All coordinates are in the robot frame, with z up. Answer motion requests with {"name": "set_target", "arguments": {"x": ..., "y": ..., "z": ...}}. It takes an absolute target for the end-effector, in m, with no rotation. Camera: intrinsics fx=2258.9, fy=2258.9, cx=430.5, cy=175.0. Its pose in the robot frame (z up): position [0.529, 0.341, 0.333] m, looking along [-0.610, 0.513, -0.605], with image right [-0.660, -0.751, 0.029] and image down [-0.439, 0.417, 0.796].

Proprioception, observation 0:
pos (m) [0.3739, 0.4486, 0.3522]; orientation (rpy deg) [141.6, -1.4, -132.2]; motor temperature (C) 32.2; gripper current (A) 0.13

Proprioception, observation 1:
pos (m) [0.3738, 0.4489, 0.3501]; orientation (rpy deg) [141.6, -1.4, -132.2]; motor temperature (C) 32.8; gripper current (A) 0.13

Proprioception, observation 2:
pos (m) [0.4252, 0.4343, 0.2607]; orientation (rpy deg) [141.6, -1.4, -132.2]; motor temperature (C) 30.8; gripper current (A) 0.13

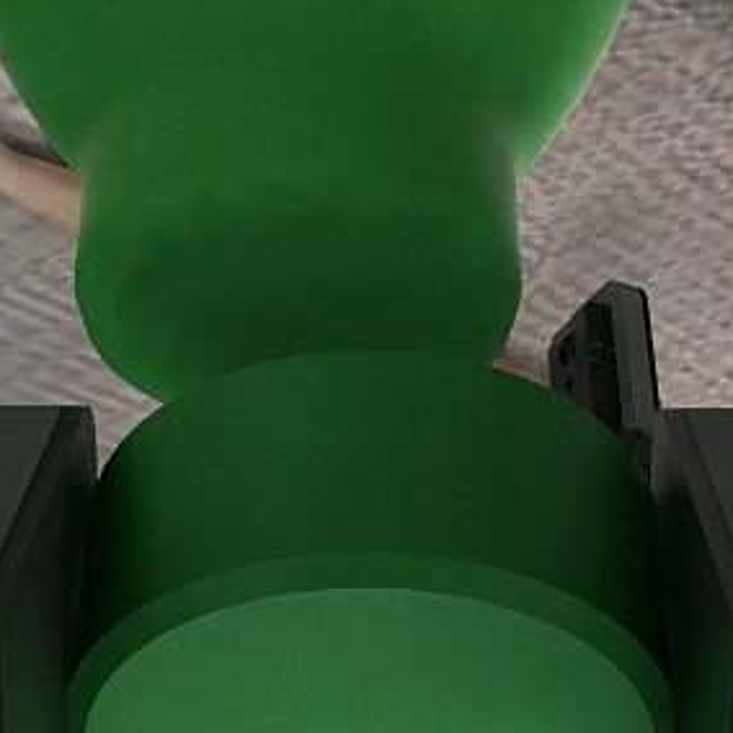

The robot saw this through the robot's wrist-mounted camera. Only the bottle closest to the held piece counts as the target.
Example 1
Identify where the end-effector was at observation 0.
[0.3739, 0.4486, 0.3522]

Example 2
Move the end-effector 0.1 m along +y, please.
{"name": "set_target", "arguments": {"x": 0.4252, "y": 0.5343, "z": 0.2607}}

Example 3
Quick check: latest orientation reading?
[141.6, -1.4, -132.2]

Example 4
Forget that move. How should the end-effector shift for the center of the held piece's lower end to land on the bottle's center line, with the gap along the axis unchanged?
{"name": "set_target", "arguments": {"x": 0.4289, "y": 0.4382, "z": 0.2607}}
